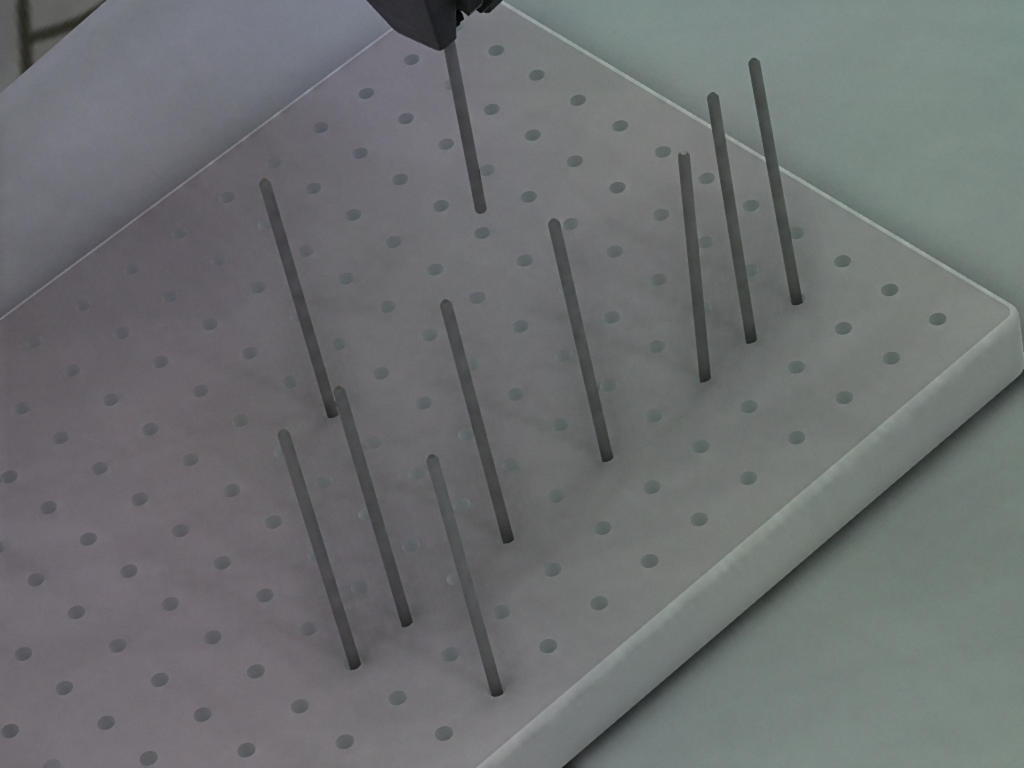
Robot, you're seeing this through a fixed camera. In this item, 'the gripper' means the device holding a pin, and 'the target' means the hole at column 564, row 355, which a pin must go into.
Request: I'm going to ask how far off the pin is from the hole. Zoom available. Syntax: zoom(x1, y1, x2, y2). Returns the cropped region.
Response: zoom(270, 0, 790, 520)
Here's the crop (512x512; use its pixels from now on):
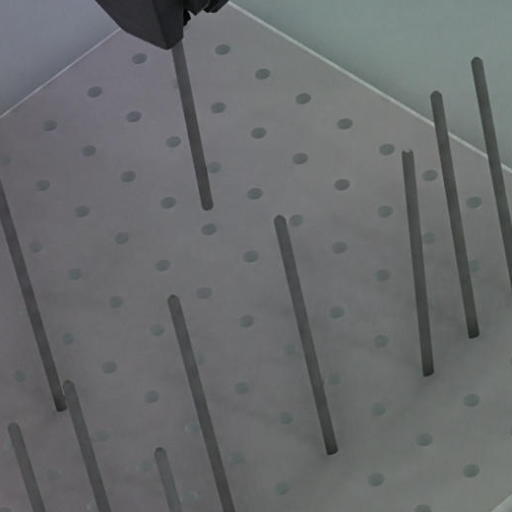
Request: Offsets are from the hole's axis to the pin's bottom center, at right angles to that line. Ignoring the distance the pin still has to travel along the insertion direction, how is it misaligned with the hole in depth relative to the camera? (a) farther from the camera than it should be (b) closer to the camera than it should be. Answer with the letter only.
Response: b
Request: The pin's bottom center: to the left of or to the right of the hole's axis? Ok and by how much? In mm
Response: left, 7 mm
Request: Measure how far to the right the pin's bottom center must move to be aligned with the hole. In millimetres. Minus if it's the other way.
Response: 7
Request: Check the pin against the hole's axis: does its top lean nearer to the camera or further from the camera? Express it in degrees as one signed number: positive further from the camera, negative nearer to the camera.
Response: -14
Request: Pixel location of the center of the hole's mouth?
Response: (289, 350)
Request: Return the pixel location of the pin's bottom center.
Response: (208, 207)
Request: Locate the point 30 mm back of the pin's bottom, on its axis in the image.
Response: (185, 89)
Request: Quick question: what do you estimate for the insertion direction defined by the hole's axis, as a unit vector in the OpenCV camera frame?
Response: [0.17, 0.69, 0.70]
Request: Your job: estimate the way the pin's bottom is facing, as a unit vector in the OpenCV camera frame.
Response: [0.10, 0.51, 0.86]
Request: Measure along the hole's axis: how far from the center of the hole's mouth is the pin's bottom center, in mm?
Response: 33 mm
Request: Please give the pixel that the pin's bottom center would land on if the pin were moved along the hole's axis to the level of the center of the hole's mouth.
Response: (246, 365)
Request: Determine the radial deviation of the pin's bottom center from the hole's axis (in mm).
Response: 7 mm
